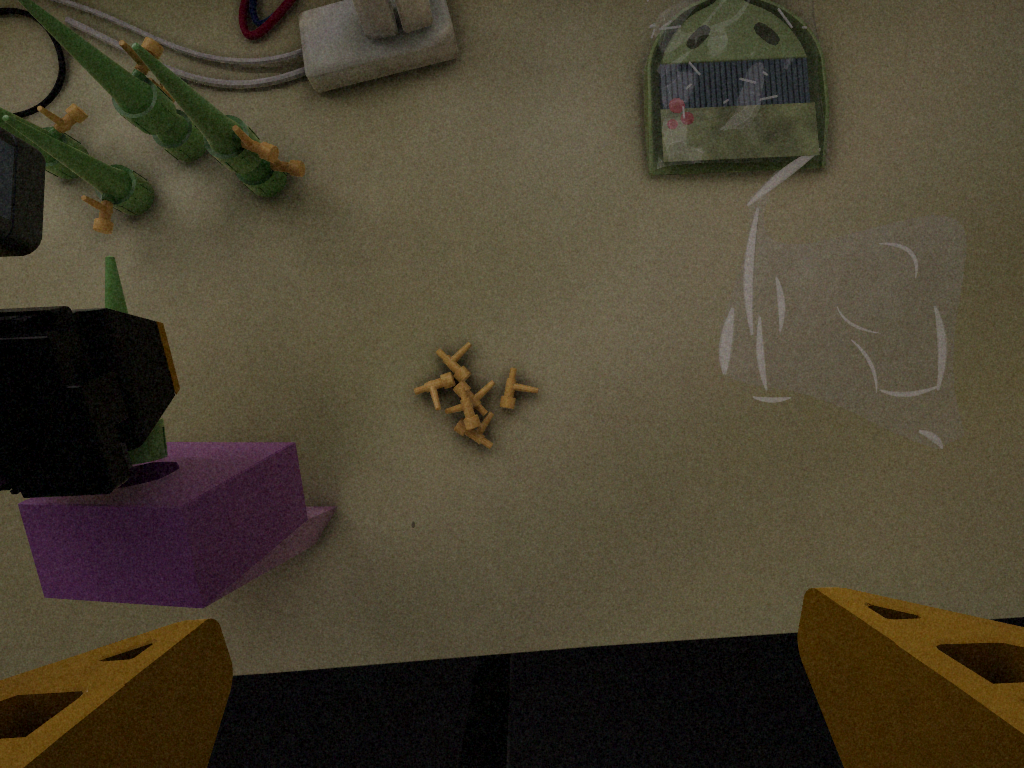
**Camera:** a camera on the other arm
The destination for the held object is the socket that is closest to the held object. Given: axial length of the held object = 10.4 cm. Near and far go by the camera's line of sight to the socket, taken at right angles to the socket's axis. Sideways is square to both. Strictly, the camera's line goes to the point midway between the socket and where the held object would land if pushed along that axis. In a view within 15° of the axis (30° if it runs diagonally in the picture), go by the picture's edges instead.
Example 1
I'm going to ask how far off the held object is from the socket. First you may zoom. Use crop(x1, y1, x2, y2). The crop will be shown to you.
crop(0, 240, 330, 570)
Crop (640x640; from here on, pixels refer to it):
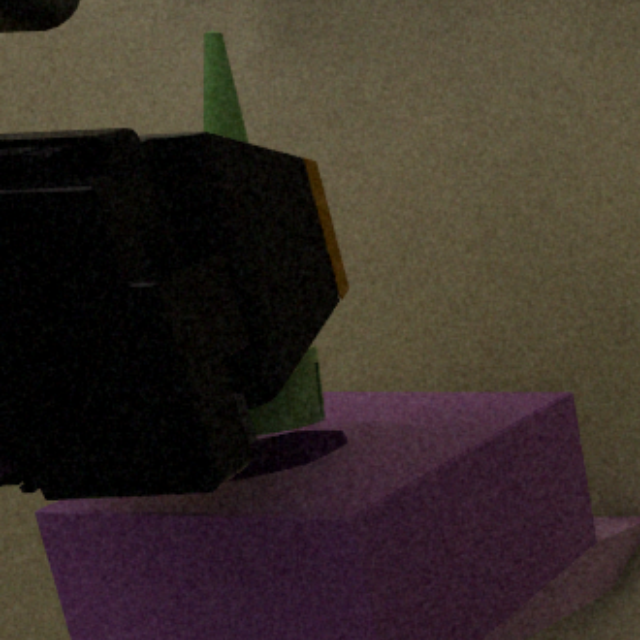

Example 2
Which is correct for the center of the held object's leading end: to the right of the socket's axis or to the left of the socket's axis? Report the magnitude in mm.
left, 1 mm

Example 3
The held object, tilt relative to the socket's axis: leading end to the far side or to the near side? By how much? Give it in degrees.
near side, 6°

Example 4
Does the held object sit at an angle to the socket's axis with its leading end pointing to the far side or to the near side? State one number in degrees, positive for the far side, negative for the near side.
-6

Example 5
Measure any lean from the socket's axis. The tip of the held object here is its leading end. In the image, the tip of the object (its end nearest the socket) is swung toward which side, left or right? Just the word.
left

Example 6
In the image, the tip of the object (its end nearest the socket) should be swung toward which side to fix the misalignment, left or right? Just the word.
right

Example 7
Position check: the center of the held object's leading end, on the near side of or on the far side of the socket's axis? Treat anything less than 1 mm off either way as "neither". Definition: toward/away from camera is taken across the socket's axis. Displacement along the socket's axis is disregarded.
near side
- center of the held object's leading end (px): (259, 427)
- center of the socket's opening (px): (271, 453)
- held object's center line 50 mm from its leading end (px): (237, 239)
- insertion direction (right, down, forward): [0.07, 0.97, 0.22]
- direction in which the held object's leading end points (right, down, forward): [0.06, 1.00, 0.07]
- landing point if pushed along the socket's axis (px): (266, 457)
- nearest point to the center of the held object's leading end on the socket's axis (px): (264, 423)
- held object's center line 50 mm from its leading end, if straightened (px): (216, 242)
